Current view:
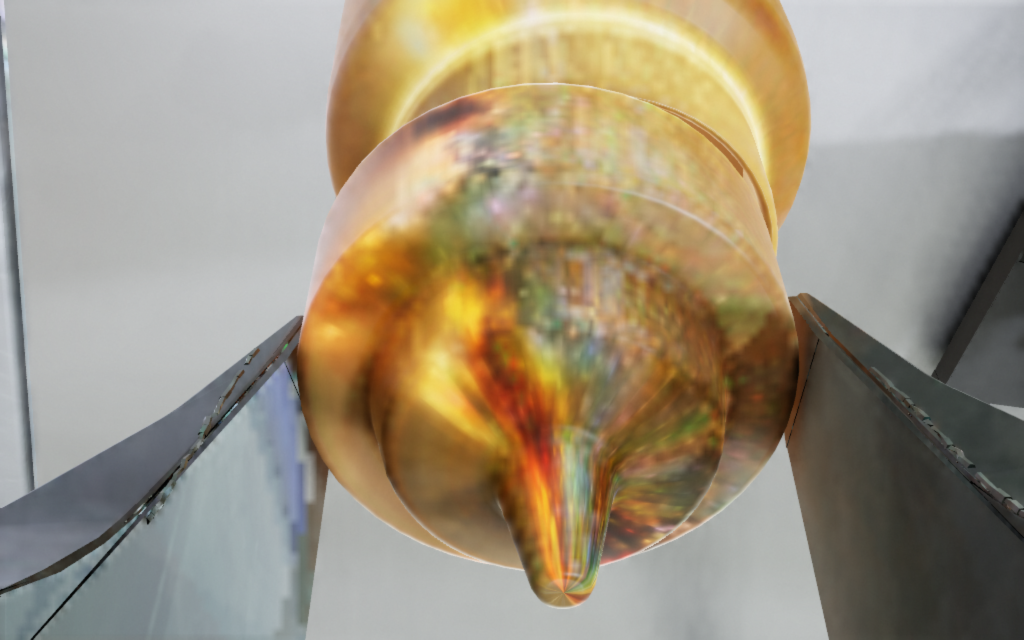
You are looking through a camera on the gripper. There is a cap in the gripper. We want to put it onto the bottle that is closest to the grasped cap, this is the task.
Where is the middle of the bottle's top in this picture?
[580, 264]
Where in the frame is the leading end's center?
[543, 291]
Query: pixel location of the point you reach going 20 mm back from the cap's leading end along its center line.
[547, 389]
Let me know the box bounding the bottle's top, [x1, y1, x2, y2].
[381, 87, 779, 407]
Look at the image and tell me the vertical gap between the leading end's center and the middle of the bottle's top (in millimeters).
5
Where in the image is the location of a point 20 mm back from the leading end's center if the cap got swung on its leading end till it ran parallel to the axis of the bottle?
[550, 400]
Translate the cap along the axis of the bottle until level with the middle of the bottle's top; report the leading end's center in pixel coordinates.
[541, 268]
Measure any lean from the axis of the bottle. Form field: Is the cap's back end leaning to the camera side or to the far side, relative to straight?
The back end leans 4.8° to the camera side.
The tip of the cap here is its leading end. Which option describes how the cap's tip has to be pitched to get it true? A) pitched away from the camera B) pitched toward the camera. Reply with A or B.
B
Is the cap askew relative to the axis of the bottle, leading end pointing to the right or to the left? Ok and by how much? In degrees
0.7 degrees right
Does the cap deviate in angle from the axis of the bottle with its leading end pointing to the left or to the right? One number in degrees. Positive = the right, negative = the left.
+0.7
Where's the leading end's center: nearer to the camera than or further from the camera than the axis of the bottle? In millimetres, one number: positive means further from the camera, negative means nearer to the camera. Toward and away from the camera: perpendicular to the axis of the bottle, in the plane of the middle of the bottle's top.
0
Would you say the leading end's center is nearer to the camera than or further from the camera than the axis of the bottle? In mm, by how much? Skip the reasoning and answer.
0 mm
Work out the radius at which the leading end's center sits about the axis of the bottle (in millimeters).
5
